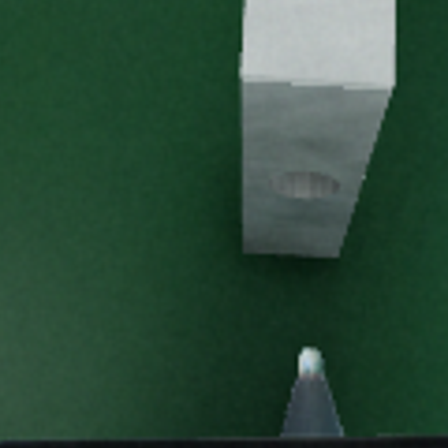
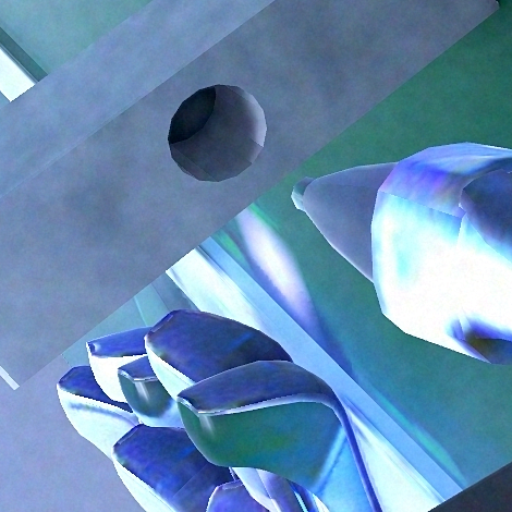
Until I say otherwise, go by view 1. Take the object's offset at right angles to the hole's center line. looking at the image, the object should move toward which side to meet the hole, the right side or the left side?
the left side
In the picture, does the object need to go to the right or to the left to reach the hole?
It needs to go to the left.
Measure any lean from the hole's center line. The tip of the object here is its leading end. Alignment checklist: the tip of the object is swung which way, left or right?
left
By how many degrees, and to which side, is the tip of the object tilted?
3° to the left
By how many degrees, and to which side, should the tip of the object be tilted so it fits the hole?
3° to the right
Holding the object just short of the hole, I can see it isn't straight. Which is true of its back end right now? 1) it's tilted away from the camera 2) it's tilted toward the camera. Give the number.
1
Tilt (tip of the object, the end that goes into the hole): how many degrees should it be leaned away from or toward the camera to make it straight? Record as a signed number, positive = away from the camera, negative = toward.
9°
